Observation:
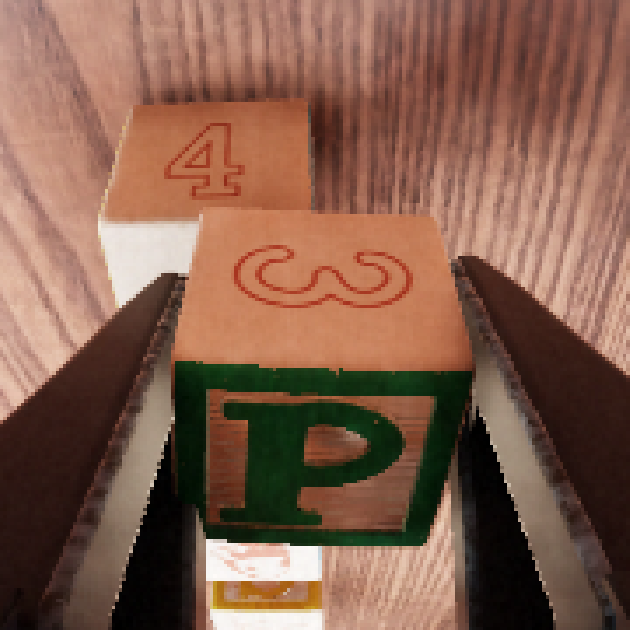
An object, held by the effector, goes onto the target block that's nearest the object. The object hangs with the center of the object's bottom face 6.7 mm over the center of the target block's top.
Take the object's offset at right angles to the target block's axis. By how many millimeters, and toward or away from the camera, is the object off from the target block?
7.2 mm toward the camera.
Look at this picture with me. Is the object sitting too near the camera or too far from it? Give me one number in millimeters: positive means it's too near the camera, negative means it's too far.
+7.2 mm
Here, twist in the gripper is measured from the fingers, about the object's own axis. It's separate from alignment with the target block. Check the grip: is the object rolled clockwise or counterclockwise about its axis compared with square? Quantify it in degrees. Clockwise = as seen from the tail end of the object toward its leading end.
clockwise, 6 degrees
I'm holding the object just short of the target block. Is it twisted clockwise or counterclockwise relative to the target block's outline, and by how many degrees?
Clockwise, 5 degrees.
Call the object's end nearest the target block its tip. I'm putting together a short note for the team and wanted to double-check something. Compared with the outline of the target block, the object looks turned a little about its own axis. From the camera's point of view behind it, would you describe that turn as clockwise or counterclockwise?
Clockwise
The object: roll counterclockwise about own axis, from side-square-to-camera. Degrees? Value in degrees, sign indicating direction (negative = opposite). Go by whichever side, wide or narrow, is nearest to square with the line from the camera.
-5
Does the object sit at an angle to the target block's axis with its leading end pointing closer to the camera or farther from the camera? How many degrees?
farther, 11 degrees
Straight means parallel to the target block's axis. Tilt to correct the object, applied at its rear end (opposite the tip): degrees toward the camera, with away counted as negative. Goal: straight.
-11°
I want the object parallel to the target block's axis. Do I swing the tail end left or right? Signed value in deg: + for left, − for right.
-1
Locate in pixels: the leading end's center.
(312, 302)
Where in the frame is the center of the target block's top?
(213, 298)
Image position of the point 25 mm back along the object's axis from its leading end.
(313, 438)
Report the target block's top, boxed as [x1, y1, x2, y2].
[93, 220, 317, 360]
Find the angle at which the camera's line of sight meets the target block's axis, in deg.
48 degrees
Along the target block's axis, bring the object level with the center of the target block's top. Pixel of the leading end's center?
(311, 267)
